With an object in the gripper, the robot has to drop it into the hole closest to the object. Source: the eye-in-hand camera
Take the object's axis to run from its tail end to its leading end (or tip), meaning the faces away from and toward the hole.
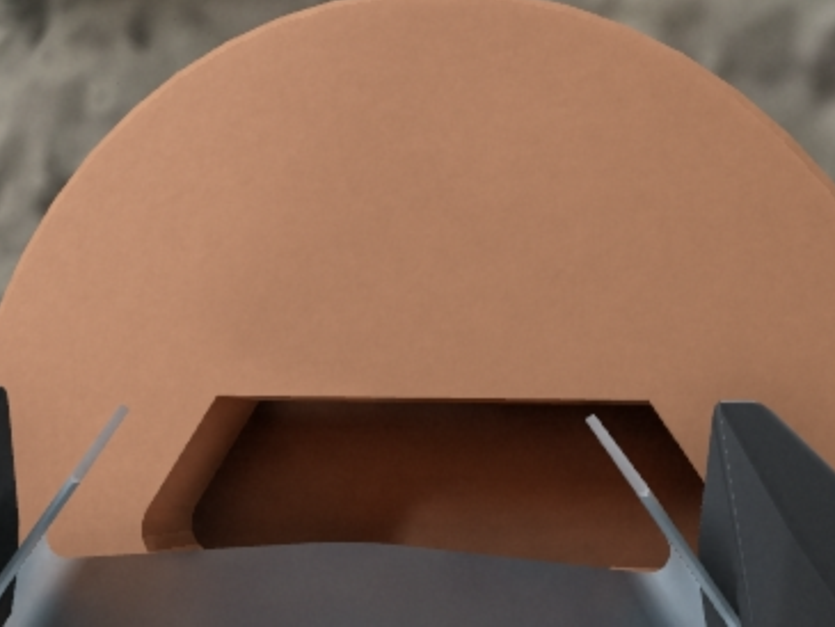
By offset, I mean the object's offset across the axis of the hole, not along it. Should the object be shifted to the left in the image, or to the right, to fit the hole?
It should be shifted to the right.
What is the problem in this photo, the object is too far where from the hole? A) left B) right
A
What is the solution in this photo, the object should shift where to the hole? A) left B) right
B
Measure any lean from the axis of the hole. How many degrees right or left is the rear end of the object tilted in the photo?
11° right.
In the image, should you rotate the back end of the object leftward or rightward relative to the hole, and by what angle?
Leftward, 11°
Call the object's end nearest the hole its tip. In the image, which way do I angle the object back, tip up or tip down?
Tip down
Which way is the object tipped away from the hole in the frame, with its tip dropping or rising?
rising
